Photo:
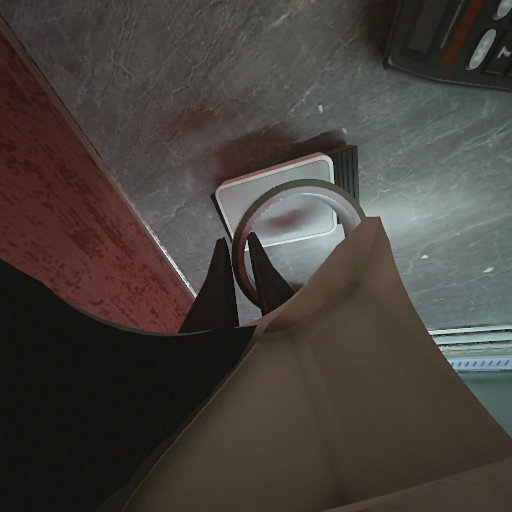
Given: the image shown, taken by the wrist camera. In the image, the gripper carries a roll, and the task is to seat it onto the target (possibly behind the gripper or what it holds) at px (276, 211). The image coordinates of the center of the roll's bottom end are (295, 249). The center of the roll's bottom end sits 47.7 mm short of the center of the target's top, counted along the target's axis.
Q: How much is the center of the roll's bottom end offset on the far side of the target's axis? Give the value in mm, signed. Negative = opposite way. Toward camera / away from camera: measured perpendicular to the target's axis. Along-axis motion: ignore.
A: 12.6
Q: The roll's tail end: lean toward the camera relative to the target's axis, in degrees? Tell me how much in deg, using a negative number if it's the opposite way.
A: 16
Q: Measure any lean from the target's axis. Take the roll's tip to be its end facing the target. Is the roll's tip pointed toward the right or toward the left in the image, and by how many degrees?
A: Toward the left, 16°
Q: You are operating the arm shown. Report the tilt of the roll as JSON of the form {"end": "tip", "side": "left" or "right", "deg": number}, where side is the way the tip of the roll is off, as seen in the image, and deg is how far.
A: {"end": "tip", "side": "left", "deg": 16}
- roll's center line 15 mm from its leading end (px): (303, 255)
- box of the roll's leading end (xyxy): [231, 182, 354, 305]
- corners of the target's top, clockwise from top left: (211, 188), (333, 150), (338, 233), (237, 252)
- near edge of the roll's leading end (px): (289, 182)
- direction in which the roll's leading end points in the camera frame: [-0.12, -0.28, 0.95]
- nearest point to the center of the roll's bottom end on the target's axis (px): (274, 234)
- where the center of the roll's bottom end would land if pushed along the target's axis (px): (292, 223)
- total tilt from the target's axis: 22°
